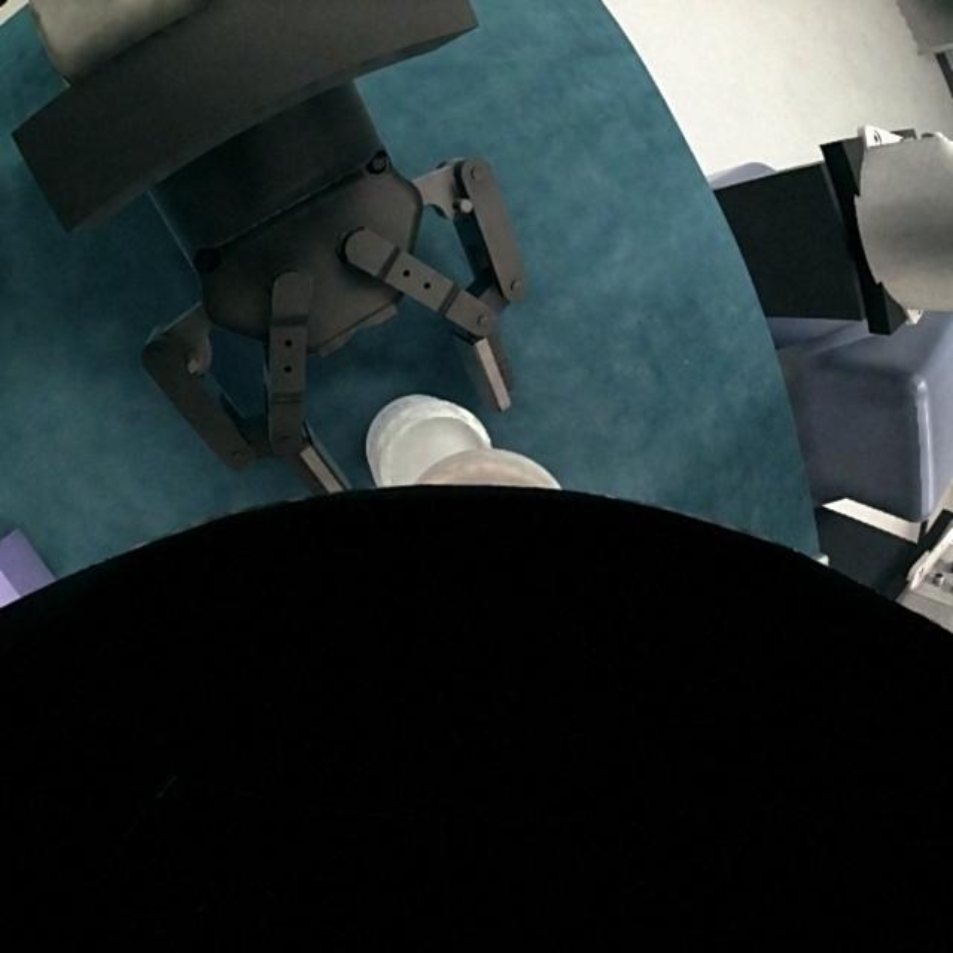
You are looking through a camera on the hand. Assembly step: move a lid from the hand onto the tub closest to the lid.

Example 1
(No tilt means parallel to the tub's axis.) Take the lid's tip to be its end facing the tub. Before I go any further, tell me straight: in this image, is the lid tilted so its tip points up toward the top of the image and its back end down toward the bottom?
Yes

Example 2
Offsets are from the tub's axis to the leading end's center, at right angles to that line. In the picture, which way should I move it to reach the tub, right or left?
left

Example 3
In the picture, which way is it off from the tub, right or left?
right

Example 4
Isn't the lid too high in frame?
No

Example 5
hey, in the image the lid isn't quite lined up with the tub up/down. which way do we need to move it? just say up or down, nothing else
up

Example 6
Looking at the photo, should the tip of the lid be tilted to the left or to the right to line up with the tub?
To the left.

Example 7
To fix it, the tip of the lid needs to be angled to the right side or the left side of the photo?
It needs to be angled to the left side.

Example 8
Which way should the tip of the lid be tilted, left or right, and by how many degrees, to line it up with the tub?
Left, 19 degrees
